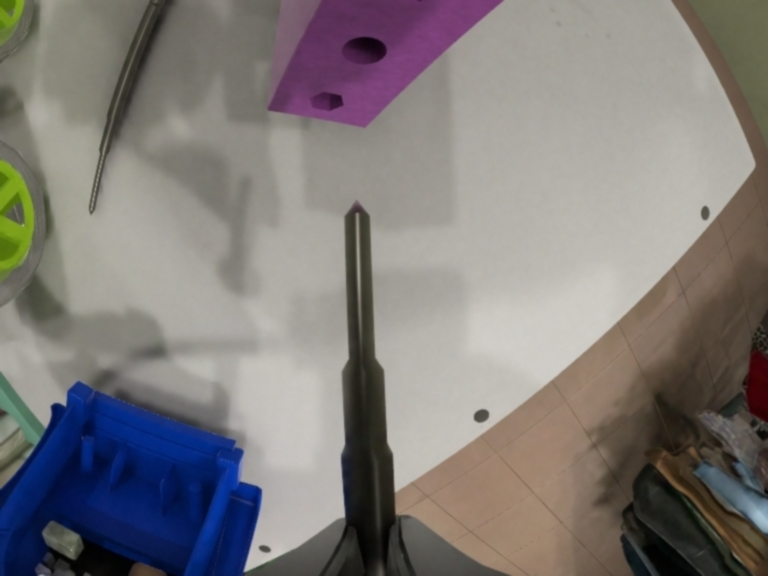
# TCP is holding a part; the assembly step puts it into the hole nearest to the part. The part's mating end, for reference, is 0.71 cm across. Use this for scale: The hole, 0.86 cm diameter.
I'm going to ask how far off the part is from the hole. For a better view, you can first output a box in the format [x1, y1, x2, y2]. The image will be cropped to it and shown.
[80, 0, 520, 440]
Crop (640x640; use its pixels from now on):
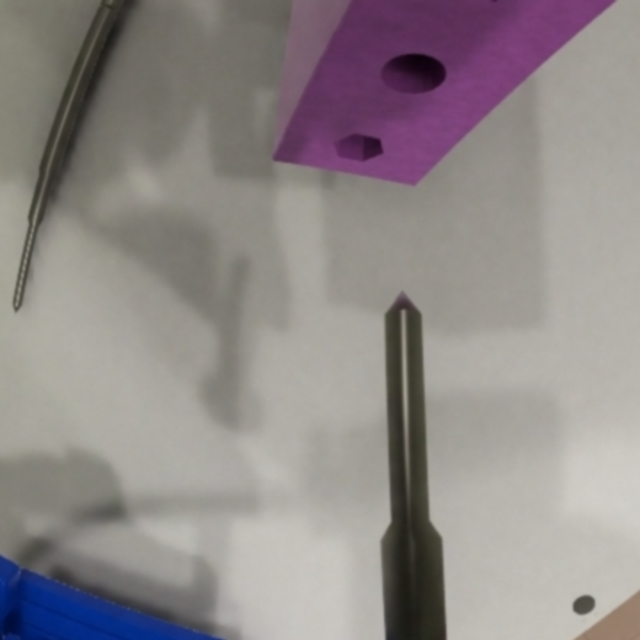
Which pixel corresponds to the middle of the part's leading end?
(402, 290)
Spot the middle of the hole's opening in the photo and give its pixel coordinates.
(413, 74)
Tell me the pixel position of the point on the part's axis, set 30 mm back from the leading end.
(411, 543)
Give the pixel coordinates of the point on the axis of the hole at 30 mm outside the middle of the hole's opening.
(416, 280)
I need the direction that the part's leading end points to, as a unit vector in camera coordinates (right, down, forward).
[-0.04, -0.99, 0.10]
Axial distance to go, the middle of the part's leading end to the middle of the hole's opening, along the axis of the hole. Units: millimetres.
29.5 mm
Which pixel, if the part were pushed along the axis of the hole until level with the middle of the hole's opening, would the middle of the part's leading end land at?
(400, 96)
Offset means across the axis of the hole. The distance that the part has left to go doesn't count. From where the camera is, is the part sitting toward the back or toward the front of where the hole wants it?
back
